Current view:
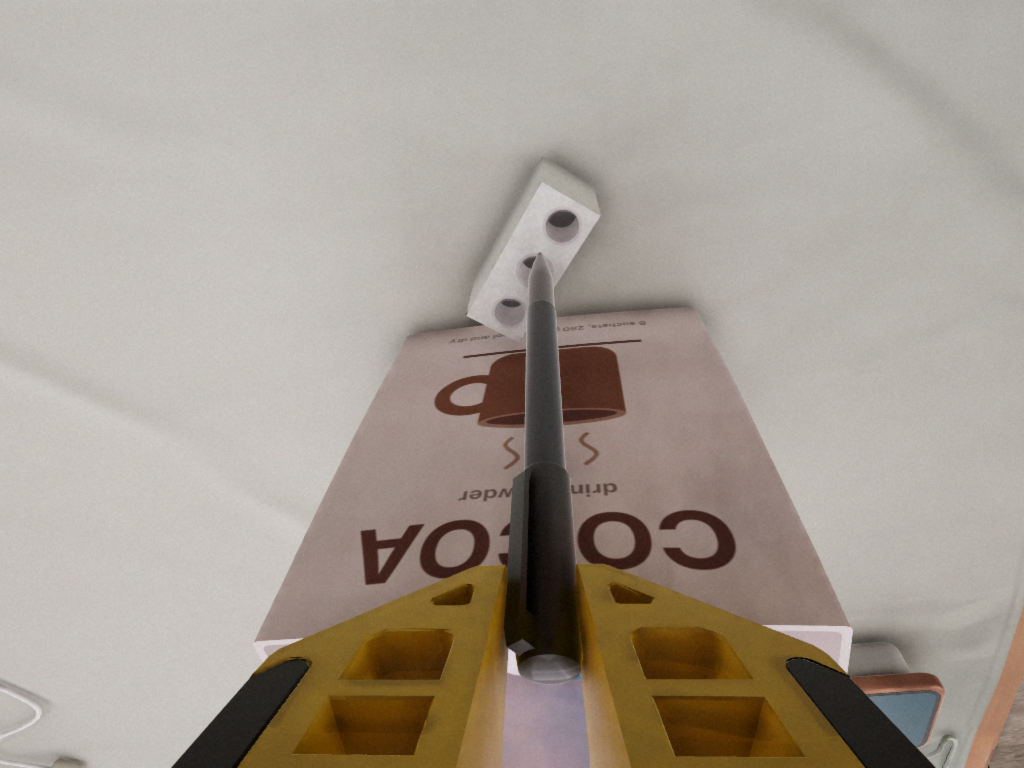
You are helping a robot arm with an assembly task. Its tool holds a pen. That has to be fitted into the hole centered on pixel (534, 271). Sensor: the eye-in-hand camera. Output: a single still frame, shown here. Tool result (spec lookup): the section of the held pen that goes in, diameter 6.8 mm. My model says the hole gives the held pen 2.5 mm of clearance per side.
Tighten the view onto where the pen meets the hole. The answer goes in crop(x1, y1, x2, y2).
crop(490, 200, 620, 330)
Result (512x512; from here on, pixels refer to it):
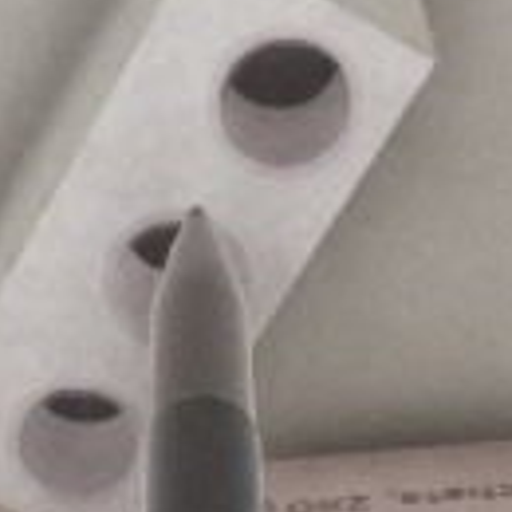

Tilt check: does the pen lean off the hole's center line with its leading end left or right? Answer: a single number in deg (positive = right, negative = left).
-1

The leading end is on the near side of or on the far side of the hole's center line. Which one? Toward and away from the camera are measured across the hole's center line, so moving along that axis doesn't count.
Near side

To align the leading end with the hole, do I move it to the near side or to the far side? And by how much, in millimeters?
9.0 mm to the far side

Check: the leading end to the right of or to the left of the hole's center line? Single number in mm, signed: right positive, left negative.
1.7

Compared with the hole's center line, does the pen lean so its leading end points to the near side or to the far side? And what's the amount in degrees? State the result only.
4° to the near side
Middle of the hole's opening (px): (176, 281)
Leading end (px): (196, 207)
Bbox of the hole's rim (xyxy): [113, 221, 239, 339]
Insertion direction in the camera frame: [0.05, -0.55, 0.83]
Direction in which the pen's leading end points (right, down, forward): [0.03, -0.61, 0.79]
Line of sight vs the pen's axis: 25°
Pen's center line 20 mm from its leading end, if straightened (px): (194, 295)
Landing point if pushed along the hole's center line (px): (197, 189)
